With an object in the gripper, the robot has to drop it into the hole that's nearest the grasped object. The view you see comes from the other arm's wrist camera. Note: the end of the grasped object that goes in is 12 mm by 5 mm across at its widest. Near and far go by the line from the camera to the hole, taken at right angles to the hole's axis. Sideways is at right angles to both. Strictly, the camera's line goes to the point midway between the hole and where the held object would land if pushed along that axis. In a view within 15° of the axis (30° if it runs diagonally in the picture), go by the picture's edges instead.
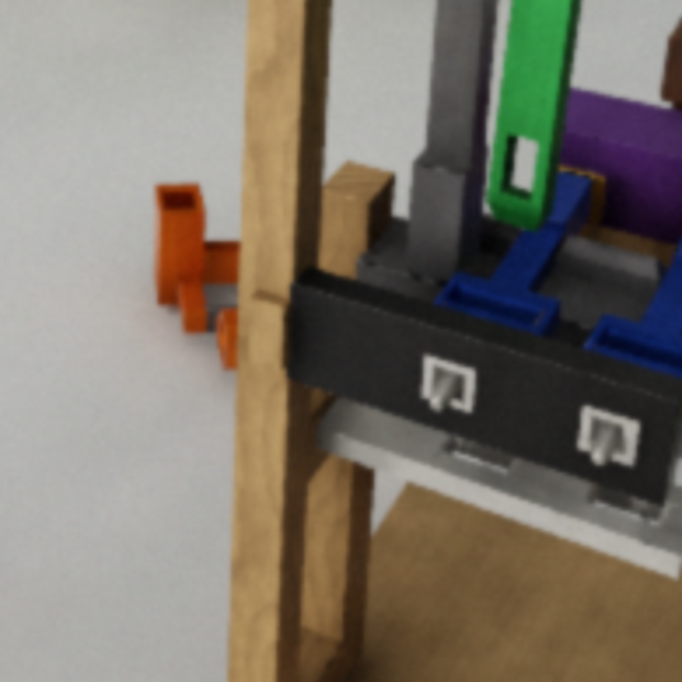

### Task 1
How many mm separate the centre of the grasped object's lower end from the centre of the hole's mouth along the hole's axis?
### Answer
18.2 mm
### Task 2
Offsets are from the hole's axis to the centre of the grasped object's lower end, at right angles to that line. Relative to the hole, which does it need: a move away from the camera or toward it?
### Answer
toward
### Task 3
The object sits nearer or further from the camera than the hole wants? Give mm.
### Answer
Further, 2.2 mm.
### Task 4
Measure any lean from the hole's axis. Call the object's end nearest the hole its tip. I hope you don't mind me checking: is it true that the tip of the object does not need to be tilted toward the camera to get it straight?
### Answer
Yes
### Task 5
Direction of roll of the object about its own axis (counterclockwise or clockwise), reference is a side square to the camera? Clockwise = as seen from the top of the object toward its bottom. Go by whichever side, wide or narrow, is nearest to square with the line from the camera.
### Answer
clockwise
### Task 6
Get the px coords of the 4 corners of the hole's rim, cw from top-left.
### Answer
(459, 283), (545, 307), (534, 324), (447, 299)
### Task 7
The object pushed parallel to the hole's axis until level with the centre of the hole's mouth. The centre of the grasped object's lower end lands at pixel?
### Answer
(509, 299)
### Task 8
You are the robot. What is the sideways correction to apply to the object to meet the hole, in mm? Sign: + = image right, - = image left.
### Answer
-2.5 mm
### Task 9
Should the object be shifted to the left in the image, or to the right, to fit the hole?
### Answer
It should be shifted to the left.
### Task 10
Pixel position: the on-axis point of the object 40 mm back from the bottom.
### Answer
(541, 41)
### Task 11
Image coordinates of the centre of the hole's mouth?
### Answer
(496, 303)
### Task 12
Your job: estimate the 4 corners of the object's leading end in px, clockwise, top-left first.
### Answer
(489, 218), (497, 214), (544, 230), (536, 235)
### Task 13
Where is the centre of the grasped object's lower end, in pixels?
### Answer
(516, 224)
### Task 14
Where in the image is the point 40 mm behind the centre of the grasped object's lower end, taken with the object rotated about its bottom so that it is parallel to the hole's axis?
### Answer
(534, 48)
